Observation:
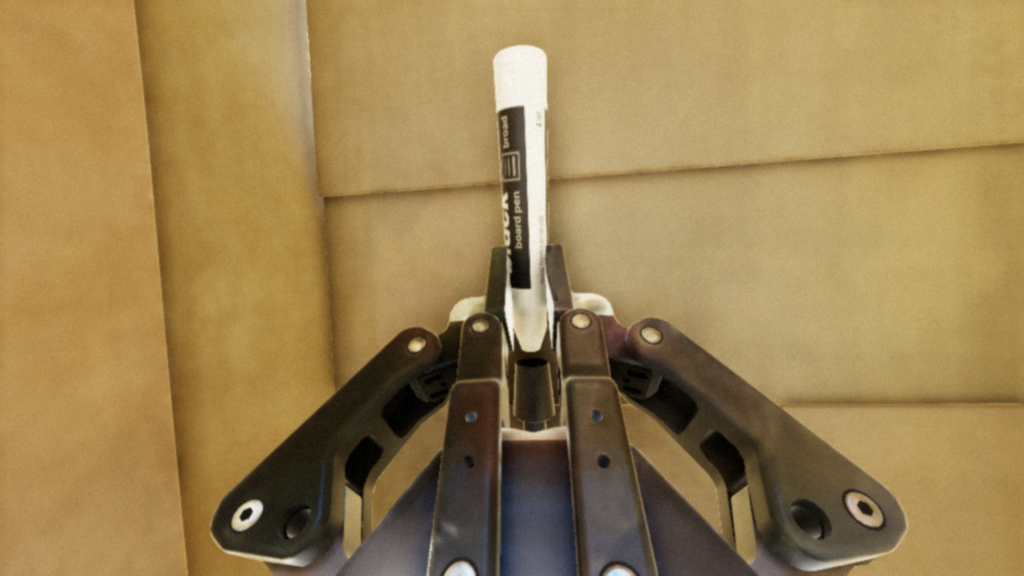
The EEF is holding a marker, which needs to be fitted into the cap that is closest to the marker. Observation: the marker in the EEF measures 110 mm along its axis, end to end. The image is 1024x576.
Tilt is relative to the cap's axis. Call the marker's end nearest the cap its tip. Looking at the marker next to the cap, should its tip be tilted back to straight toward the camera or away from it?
Its tip should be tilted back toward the camera.
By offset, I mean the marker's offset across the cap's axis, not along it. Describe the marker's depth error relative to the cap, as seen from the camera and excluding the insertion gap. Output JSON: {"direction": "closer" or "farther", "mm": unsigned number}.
{"direction": "closer", "mm": 3.6}
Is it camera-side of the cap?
Yes.
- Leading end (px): (530, 347)
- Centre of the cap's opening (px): (532, 363)
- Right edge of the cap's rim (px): (548, 362)
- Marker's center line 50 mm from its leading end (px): (526, 230)
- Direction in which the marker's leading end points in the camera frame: [0.05, 0.97, 0.25]
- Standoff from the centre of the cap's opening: 7.6 mm
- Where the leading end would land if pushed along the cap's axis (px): (531, 365)
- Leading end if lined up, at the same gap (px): (531, 346)
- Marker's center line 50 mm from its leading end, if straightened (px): (526, 231)
